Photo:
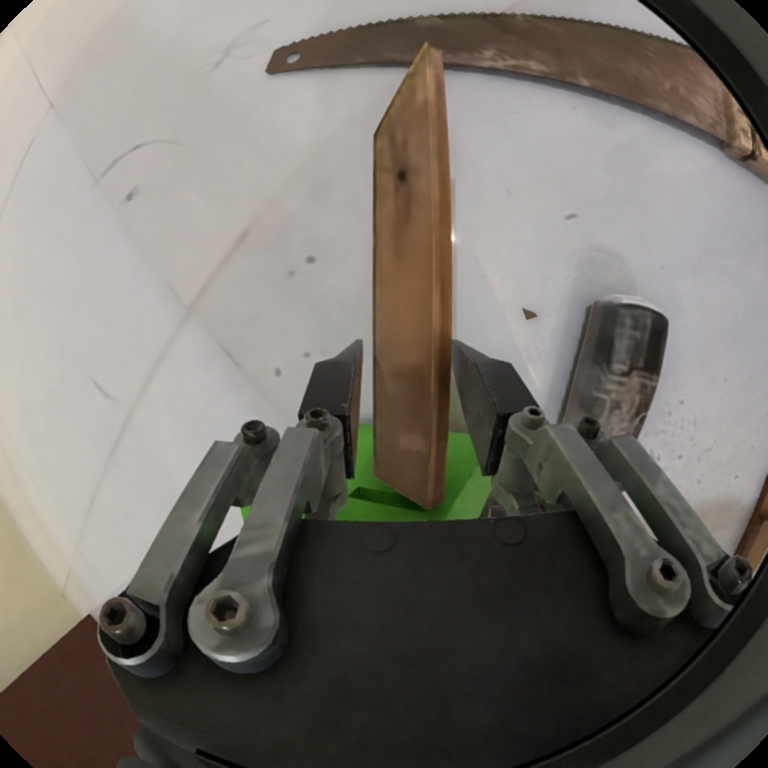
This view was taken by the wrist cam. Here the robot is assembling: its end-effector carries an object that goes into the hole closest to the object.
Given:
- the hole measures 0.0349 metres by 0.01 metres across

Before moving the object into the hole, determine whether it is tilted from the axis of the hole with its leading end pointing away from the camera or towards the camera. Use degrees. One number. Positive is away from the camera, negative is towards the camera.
-1
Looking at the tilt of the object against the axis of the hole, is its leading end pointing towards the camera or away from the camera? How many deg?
towards, 1°
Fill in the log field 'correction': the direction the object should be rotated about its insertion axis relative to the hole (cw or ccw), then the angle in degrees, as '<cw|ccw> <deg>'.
ccw 26
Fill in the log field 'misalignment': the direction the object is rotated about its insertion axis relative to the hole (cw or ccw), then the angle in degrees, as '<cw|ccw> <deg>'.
cw 26
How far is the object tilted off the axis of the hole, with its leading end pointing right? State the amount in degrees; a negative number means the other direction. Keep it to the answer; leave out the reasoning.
-4
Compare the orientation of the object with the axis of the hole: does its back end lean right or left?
right
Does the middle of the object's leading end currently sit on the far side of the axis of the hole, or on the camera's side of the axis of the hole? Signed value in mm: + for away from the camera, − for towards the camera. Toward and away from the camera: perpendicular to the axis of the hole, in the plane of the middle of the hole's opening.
0
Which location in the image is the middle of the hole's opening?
(389, 498)
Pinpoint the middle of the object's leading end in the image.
(406, 490)
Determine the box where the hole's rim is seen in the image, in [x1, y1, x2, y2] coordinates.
[346, 486, 433, 512]
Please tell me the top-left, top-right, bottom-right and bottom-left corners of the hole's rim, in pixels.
(346, 496), (358, 486), (433, 500), (424, 512)
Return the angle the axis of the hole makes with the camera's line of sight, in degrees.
60°
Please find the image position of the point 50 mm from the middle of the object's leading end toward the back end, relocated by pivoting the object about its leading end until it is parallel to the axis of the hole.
(400, 366)
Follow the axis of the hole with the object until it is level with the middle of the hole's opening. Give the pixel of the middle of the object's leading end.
(406, 498)
